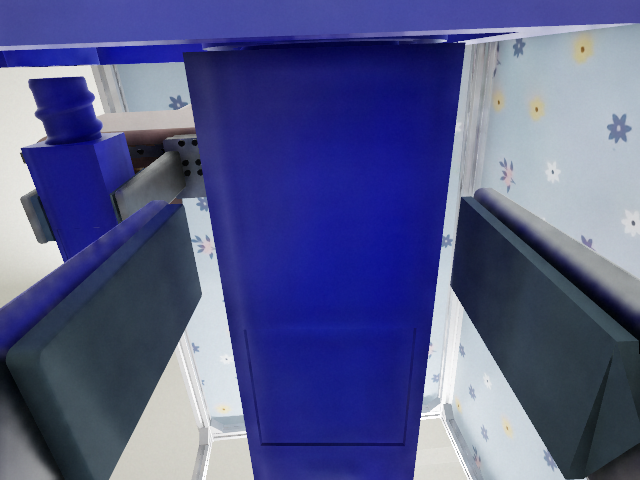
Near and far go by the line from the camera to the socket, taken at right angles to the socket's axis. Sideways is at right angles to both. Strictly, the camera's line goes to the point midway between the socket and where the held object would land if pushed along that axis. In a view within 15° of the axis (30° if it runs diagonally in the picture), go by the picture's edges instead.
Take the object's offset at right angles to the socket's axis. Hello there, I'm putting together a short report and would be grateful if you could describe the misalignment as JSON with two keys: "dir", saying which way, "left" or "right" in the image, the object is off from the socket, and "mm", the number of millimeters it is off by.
{"dir": "left", "mm": 1}

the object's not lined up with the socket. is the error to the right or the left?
to the left

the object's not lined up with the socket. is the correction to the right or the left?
to the right
